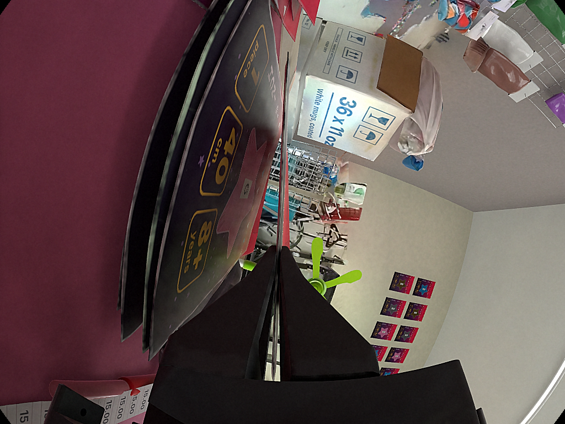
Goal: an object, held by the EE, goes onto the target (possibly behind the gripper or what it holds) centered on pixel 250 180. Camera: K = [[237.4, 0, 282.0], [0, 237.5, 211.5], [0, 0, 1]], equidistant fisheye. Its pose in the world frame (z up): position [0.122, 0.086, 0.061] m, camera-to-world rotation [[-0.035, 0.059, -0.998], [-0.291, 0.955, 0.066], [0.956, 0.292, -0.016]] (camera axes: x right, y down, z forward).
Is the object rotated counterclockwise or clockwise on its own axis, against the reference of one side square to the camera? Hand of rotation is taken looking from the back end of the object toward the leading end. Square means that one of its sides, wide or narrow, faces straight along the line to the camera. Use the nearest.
Counterclockwise
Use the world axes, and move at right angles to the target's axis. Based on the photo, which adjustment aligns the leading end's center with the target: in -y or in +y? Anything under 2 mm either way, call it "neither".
-y
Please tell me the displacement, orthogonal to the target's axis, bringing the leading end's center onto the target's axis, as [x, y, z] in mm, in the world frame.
[17.1, -20.2, 0.0]
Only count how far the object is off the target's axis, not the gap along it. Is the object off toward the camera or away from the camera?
away from the camera
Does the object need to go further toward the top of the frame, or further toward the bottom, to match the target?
Further toward the top
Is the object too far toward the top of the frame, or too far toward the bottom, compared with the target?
Too far toward the bottom
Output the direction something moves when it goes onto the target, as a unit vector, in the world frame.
[0.00, 0.00, -1.00]
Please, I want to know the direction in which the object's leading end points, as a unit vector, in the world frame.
[0.03, 0.25, -0.97]
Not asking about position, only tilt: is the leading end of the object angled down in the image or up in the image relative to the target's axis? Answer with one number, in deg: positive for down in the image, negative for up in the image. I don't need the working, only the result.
14
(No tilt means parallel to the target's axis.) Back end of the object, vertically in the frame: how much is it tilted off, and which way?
14°, up
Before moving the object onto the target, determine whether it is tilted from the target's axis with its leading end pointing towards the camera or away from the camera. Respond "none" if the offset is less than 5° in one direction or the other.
none
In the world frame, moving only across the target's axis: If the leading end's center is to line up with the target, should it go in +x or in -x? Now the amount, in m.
Hard to tell from this view: probably between 0.006 m +x and 0.025 m +x. A closer look or another angle would help.
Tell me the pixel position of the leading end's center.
x=280, y=214
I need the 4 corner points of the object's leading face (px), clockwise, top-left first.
x=285, y=51, x=285, y=144, x=279, y=273, x=270, y=382
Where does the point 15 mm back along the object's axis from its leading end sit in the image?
x=297, y=215
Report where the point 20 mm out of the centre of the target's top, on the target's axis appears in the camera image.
x=273, y=187
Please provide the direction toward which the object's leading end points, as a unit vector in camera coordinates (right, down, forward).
[-1.00, -0.05, 0.01]
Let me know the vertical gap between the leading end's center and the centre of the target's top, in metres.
0.031 m
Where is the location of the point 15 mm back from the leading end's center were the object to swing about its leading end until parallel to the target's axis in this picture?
x=297, y=219
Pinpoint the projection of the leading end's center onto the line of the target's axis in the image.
x=287, y=191
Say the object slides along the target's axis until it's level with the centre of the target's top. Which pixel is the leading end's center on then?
x=246, y=204
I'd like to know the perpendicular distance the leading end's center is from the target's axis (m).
0.026 m
